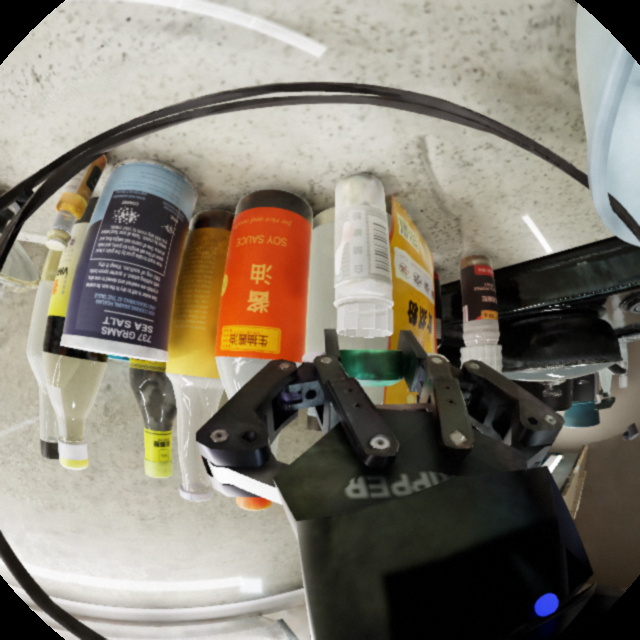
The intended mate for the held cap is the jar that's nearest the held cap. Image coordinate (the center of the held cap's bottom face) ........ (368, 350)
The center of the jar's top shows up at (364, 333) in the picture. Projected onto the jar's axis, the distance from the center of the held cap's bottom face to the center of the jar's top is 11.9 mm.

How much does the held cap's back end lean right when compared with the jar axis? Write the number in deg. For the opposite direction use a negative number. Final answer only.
+1

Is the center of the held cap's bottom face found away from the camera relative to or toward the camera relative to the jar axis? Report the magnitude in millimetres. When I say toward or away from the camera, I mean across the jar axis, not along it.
Unclear from this view: probably between 22.0 mm toward and 6.0 mm toward. A closer look or another angle would help.

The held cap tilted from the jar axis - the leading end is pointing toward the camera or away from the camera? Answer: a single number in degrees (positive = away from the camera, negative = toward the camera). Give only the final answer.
-4

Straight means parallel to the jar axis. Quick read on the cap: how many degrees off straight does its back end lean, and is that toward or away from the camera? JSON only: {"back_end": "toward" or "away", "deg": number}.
{"back_end": "away", "deg": 4}

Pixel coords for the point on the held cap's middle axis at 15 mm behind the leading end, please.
(367, 376)

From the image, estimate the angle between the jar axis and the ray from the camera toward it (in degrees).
81°

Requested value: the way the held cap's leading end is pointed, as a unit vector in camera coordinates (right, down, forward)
[0.03, -0.99, 0.14]

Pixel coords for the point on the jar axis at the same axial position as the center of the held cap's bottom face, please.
(363, 352)

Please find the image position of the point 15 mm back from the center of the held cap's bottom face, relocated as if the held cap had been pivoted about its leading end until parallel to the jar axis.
(367, 376)

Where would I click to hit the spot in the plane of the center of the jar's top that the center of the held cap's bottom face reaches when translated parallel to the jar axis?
(368, 330)
